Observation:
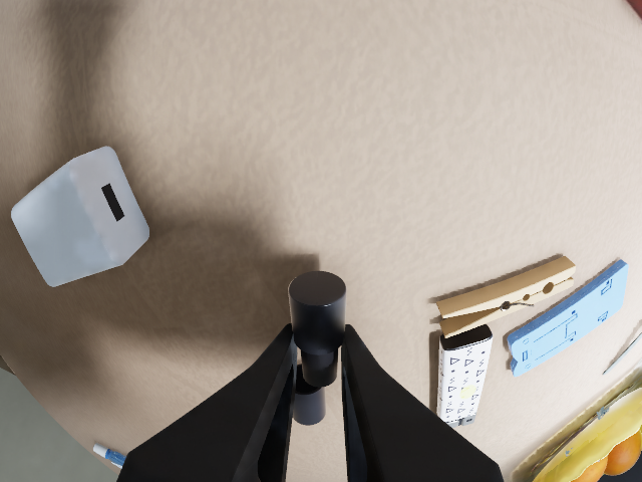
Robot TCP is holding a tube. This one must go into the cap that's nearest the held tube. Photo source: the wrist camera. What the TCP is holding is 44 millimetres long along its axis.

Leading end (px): [320, 373]
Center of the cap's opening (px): [304, 378]
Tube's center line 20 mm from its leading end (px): [319, 339]
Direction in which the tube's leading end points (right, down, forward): [0.02, 0.87, 0.48]
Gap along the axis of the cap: 11.9 mm
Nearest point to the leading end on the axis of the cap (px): [302, 361]
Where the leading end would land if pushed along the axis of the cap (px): [320, 389]
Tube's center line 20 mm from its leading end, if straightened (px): [318, 338]

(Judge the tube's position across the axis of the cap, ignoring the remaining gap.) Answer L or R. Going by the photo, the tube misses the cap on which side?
R

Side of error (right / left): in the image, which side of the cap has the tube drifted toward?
Right

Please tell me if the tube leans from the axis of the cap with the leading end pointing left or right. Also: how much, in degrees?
0°

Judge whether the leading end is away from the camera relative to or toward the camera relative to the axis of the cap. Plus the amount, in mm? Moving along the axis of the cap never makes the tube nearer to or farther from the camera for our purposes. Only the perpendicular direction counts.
Toward, 6.9 mm
